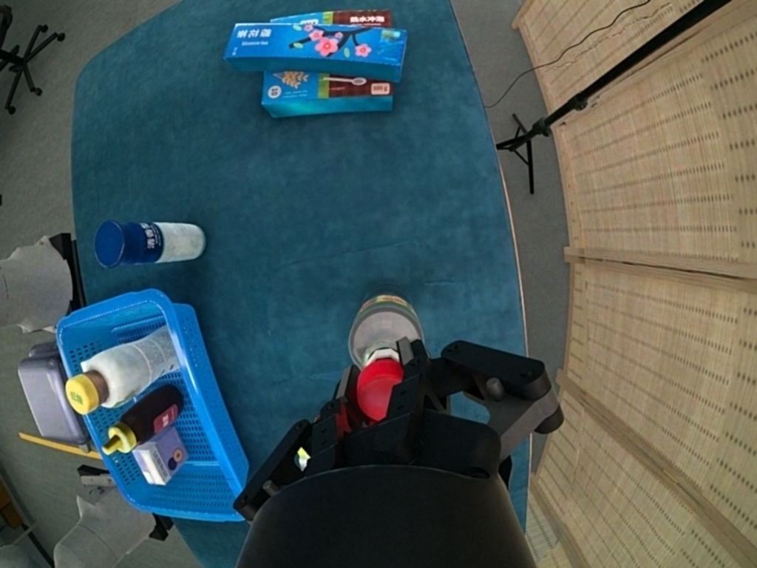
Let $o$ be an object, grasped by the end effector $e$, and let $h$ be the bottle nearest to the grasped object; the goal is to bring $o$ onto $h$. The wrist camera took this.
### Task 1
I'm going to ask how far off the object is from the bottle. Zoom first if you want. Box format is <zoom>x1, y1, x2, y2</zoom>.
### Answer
<zoom>330, 310, 440, 420</zoom>
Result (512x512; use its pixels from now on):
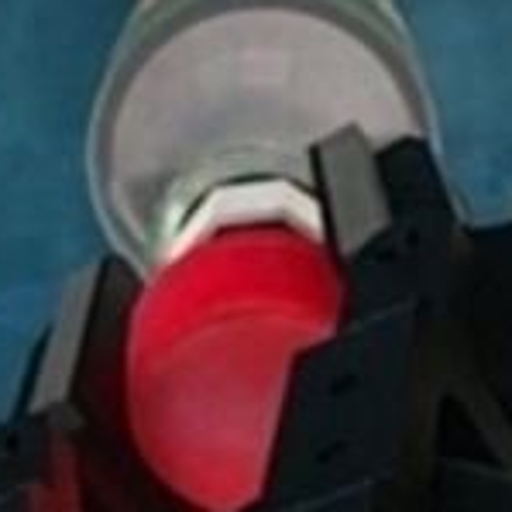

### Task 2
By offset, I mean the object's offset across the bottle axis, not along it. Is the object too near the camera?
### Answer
Yes

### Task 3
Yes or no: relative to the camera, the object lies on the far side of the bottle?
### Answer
No

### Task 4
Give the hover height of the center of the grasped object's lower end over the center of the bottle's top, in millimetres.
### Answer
28.9 mm

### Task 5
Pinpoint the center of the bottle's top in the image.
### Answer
(260, 293)

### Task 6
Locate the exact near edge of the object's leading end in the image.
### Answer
(264, 228)

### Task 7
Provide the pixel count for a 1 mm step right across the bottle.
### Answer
7.5

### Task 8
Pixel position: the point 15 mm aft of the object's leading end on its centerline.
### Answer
(263, 413)

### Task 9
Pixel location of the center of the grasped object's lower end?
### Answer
(261, 346)

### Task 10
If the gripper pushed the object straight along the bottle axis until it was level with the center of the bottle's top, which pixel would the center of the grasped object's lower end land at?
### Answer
(263, 260)

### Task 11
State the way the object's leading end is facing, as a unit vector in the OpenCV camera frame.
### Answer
[0.01, -0.22, 0.98]

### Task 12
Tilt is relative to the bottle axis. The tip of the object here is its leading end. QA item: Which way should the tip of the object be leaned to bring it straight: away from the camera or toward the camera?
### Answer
The tip should be leaned 6° away from the camera.

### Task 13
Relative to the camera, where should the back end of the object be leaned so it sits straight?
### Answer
Toward the camera
